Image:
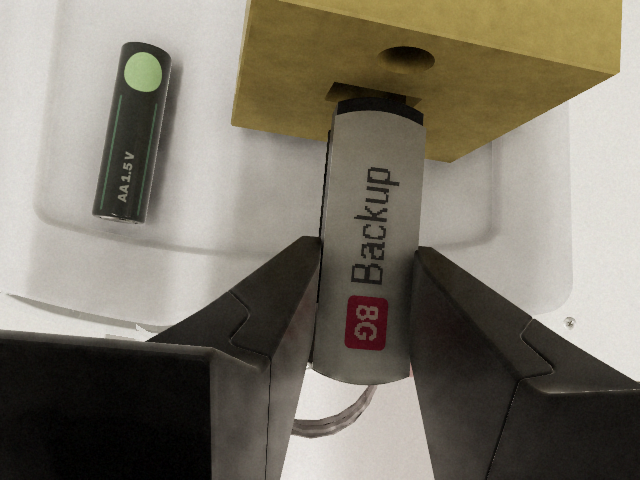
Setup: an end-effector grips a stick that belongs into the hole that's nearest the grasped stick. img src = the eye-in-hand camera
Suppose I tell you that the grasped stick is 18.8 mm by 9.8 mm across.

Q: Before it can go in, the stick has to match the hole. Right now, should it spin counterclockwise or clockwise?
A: clockwise

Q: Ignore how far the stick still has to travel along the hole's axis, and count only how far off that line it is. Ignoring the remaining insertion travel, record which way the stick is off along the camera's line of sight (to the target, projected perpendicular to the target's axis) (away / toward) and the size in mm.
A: Toward, 5 mm

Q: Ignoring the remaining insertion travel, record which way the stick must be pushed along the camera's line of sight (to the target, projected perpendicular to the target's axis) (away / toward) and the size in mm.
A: Away, 5 mm

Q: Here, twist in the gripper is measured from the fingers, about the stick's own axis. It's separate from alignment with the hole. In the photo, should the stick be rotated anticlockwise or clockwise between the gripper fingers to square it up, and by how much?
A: It should be rotated 7.4° anticlockwise between the fingers.

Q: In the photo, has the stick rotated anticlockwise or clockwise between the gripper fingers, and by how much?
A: It has rotated 7.4° clockwise between the fingers.

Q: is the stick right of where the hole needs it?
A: yes

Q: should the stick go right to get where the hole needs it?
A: no

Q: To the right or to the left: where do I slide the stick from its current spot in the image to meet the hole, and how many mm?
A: To the left, 1 mm
